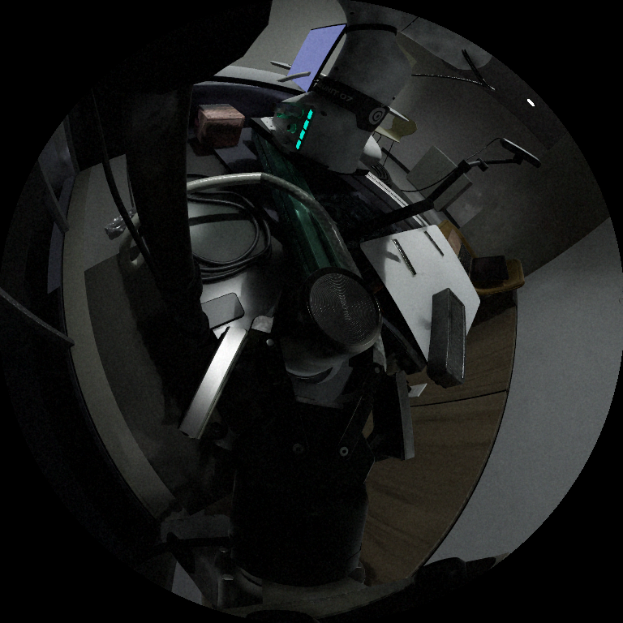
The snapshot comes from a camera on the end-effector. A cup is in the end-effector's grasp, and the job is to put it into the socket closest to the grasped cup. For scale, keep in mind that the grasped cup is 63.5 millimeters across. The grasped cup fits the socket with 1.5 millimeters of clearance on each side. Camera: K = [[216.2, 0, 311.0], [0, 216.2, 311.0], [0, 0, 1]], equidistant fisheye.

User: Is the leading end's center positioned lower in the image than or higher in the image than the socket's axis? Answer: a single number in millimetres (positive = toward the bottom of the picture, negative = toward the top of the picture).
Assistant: -1
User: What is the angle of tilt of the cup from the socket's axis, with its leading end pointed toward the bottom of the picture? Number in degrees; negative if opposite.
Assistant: 2.0
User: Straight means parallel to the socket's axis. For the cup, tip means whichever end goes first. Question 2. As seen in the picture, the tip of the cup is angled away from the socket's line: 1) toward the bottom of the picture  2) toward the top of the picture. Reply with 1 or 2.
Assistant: 1
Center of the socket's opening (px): (312, 348)
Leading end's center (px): (302, 341)
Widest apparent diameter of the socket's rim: 71 px
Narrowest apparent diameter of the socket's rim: 63 px
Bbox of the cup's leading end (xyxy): [266, 307, 335, 378]
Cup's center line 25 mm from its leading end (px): (314, 331)
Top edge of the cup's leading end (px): (302, 308)
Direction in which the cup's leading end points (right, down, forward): [-0.40, 0.41, 0.82]
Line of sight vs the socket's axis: 27.6 degrees
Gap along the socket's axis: 14 mm
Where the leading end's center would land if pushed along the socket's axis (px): (297, 345)
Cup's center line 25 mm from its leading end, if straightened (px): (314, 332)
